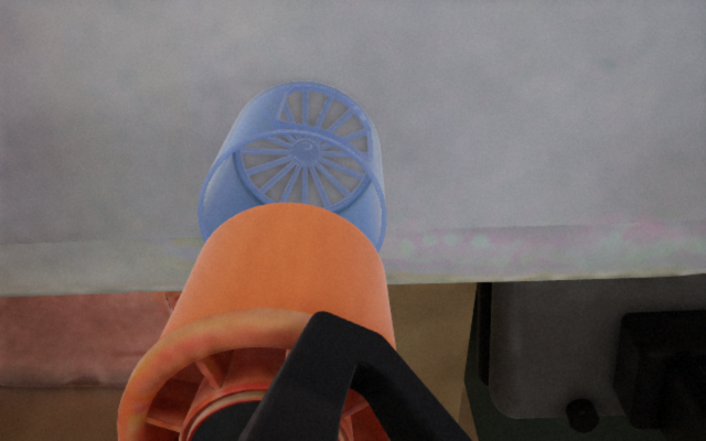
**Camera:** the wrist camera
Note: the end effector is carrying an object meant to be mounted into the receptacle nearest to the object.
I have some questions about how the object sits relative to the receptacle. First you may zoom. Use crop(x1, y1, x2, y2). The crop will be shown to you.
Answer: crop(20, 31, 430, 441)
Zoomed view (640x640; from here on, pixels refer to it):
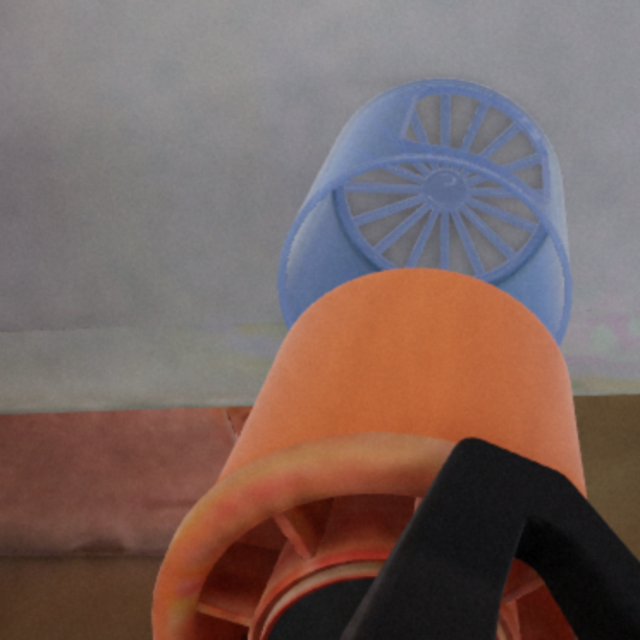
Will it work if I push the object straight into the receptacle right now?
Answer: No. Move the object 3 mm to the left and 3 mm toward the viewer. Then push it straight in.
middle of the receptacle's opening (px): (425, 294)
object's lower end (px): (422, 400)
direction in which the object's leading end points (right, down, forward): [0.00, -0.47, 0.88]
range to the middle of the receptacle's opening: 21.5 cm
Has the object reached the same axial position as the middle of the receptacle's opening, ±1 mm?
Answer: no
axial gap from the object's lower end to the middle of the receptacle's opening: 32 mm
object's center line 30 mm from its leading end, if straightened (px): (403, 513)
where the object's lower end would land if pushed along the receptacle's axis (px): (437, 309)
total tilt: 1 degree
